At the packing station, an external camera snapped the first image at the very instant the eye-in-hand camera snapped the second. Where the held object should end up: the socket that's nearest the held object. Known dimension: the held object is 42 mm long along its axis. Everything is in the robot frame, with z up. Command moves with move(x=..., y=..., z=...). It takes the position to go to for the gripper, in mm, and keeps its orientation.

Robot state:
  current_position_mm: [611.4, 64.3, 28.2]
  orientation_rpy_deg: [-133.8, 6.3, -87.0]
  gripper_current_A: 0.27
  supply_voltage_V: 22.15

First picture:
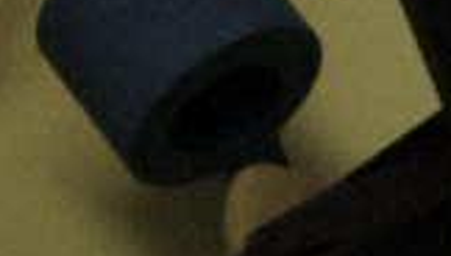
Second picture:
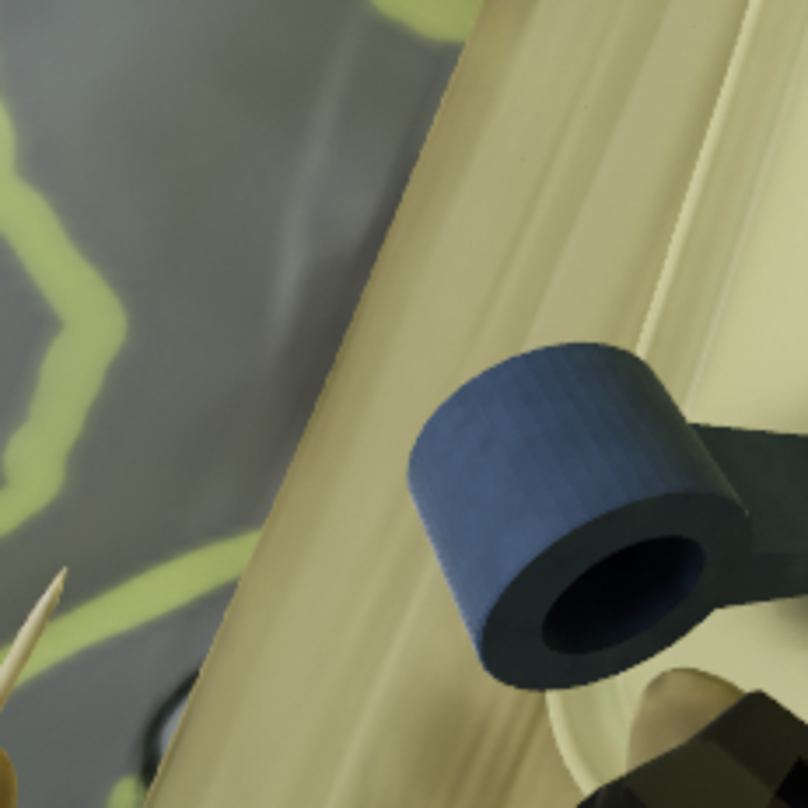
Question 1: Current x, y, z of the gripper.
[611.4, 64.3, 28.2]
